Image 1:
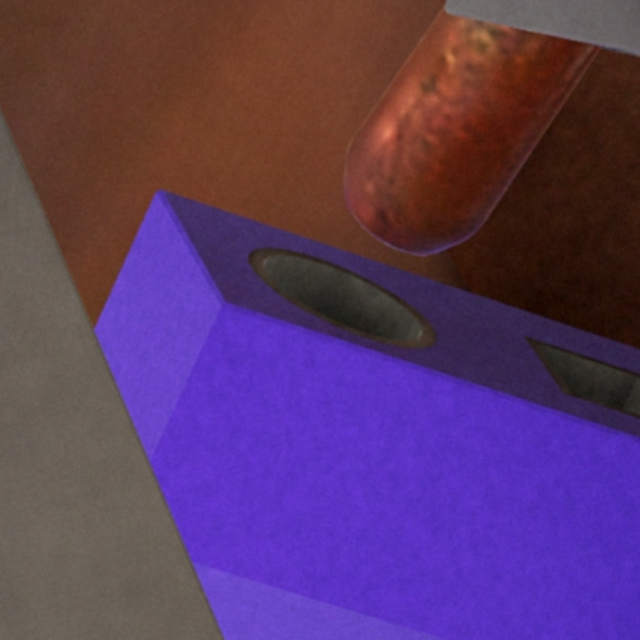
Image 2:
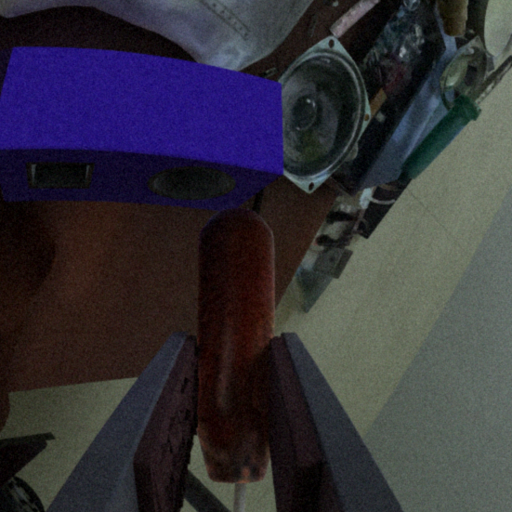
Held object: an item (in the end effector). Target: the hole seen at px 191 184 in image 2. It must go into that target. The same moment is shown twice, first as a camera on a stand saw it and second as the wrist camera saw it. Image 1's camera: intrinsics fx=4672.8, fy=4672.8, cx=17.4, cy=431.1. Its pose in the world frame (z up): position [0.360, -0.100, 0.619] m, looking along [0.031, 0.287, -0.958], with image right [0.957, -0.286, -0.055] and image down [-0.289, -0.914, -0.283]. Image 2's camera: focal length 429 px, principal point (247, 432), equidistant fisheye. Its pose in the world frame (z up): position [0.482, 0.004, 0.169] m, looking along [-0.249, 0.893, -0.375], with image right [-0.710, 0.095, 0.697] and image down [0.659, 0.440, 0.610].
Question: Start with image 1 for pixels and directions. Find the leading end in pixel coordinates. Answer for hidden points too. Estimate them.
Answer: (386, 226)
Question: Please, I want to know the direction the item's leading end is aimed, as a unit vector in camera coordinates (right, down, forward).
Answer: [-0.49, 0.74, 0.45]
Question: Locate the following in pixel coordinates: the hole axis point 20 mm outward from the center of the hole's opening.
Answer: (410, 153)
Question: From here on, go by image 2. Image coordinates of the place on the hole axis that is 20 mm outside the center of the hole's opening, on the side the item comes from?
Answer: (189, 249)
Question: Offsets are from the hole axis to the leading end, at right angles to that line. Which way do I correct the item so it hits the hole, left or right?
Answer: left
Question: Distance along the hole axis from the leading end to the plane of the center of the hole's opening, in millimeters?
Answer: 15.6 mm
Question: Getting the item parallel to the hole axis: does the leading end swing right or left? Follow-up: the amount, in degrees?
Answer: left, 1°
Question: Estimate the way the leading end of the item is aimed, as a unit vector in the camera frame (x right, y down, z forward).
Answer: [0.01, -1.00, 0.03]
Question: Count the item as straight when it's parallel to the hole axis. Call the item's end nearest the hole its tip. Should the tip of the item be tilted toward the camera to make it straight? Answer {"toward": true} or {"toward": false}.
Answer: {"toward": true}
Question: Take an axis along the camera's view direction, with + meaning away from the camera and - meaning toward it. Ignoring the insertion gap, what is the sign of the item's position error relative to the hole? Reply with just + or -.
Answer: -
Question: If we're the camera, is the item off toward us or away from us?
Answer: toward us
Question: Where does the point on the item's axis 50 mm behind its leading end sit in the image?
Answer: (233, 420)
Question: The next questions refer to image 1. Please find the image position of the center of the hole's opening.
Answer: (342, 297)
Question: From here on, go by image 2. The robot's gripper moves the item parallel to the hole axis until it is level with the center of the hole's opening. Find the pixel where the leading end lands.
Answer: (237, 163)
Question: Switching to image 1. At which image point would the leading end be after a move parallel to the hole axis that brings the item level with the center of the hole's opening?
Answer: (332, 341)
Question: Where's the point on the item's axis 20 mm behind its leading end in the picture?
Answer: (478, 93)
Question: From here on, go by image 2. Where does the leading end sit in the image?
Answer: (236, 218)
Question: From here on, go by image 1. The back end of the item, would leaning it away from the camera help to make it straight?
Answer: Yes
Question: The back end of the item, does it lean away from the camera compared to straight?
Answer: No
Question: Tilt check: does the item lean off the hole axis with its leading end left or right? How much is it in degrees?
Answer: left, 9°
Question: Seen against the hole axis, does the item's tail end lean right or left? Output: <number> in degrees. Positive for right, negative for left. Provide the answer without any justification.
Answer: 9
